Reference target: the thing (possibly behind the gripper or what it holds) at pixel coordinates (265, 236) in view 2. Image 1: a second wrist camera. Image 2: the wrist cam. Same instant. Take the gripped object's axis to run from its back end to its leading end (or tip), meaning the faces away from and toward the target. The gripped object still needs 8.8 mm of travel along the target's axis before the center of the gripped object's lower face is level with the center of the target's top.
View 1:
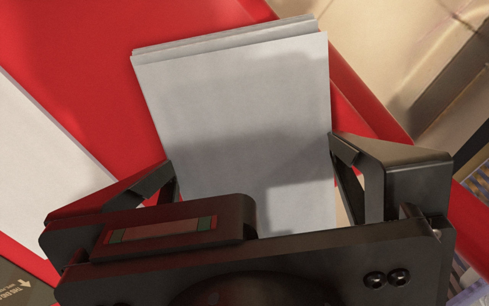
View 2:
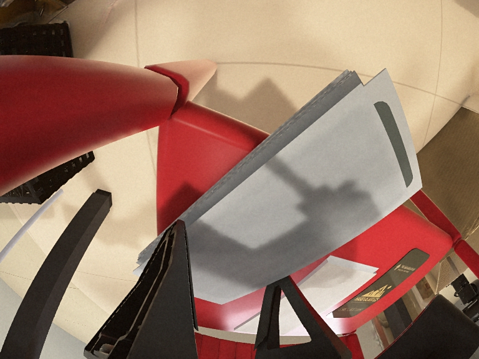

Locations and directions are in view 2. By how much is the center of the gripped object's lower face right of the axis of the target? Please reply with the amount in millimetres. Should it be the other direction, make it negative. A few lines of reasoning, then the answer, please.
Leading end at (274, 241), target at (265, 236)
Gap along the axis ≈ 8.8 mm
Pushed straight on, it lands at (271, 230)
Its miss has a component of 7.1 px right
Scale that way ≈ 1.73 px/mm
Offset = 7.1 / 1.73 = 4.1 mm
=> 4.1
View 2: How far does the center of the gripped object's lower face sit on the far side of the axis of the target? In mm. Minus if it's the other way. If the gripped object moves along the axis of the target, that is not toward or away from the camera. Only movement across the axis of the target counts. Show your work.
View 2: leading end at (274, 241), target at (265, 236)
View 1: leading end at (259, 201), target at (252, 184)
Let g be the gap along the axis, d the offset away from view 2's camera, and s the offset to the right in view 2
s ≈ 4.1 mm
In view 2 it looks 3.3 mm out along the axis: 0.74 g + 0.68 d - 0.01 s = 3.3
In view 1 it looks 10.3 mm out along the axis: 0.67 g - 0.4 d + 0.62 s = 10.3
Solving: g = 8.8 mm, d = -4.7 mm
=> -4.7
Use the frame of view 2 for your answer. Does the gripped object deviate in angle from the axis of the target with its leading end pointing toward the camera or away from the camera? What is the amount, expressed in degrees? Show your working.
If it were straight, the gripped object would be seen about 49° from end-on
It's seen about 56° from end-on
Its back end leans 56 - 49 = 7° away from the camera, so its leading end points toward the camera
=> toward, 7 deg
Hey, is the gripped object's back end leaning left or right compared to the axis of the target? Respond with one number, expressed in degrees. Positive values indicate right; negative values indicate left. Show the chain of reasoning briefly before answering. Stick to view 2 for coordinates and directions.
Leading end at (274, 241)
10 mm back along its center line: (277, 256)
If it were straight, that would be at (276, 255)
The difference has a component of 0.3 px right
At about 1.96 px/mm, that's 0.3 / 1.96 = 0.2 mm
Its back end leans asin(0.2 / 10) = 1° that way, so its leading end points left
=> 1
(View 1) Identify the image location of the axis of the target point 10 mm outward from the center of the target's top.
(255, 196)
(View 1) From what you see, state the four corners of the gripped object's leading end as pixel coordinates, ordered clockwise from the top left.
(137, 67), (327, 35), (335, 286), (219, 298)
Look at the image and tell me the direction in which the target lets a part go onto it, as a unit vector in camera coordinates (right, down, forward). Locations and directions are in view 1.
[-0.12, -0.59, 0.80]
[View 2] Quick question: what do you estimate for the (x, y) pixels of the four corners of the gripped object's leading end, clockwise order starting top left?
(132, 270), (384, 67), (421, 186), (221, 302)
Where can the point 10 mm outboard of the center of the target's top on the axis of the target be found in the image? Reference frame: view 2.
(267, 249)
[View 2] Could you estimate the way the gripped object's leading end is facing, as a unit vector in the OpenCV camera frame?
[-0.07, -0.61, 0.79]
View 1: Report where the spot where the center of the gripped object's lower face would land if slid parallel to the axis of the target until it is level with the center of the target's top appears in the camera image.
(256, 191)
